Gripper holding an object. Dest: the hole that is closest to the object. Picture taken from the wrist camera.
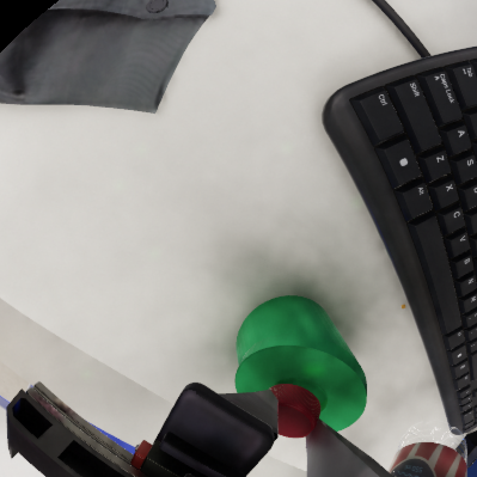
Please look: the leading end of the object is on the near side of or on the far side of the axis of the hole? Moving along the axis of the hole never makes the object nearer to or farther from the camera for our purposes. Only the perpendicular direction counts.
Near side
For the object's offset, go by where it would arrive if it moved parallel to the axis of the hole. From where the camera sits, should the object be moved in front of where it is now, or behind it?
behind
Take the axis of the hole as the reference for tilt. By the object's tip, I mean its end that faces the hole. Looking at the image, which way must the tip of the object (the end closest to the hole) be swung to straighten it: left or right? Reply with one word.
left
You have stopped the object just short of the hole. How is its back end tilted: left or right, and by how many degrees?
Left, 3°
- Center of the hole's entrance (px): [298, 398]
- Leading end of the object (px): [292, 404]
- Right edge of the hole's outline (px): [326, 405]
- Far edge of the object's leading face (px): [288, 420]
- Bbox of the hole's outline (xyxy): [270, 378, 327, 416]
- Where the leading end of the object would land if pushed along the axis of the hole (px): [296, 387]
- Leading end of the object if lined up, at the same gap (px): [294, 415]
